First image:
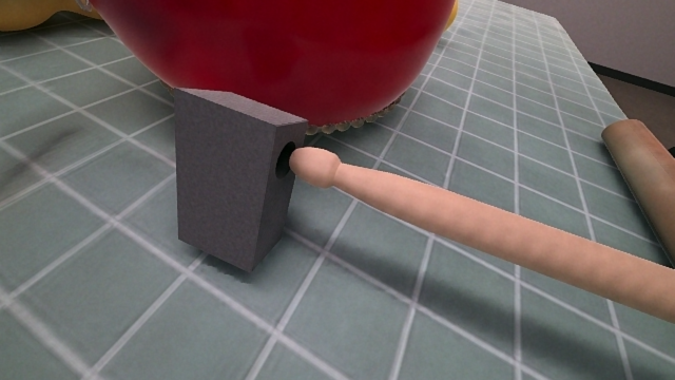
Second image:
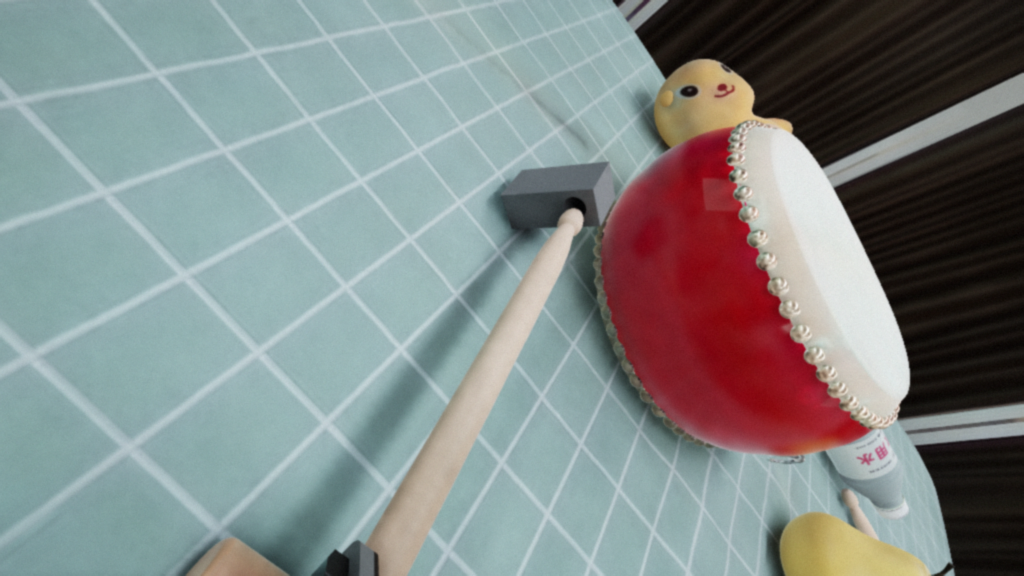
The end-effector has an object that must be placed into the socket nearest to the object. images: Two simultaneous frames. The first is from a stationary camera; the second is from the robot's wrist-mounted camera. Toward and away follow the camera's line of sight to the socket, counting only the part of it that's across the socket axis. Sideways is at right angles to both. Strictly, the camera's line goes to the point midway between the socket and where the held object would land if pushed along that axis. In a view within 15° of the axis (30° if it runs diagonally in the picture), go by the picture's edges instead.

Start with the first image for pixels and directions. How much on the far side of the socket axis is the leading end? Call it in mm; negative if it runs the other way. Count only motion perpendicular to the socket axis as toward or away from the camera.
2.8

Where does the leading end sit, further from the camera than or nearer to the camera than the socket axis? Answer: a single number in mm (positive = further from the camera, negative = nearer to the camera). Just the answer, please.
2.8

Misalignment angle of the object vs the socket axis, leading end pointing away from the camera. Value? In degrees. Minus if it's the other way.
0

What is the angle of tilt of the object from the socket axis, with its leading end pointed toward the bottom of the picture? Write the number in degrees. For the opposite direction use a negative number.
1

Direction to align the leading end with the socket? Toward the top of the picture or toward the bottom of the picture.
Down

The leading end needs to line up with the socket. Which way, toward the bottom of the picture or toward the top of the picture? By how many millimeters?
1.7 mm down
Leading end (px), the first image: x=292, y=158
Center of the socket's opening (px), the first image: x=286, y=160
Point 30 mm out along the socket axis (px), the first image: x=362, y=190
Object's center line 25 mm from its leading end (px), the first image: x=353, y=180
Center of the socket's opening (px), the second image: x=574, y=208
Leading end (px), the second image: x=575, y=213
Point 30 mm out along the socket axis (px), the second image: x=557, y=235
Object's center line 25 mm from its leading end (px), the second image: x=563, y=236
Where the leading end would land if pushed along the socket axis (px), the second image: x=576, y=212
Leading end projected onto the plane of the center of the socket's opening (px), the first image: x=290, y=157
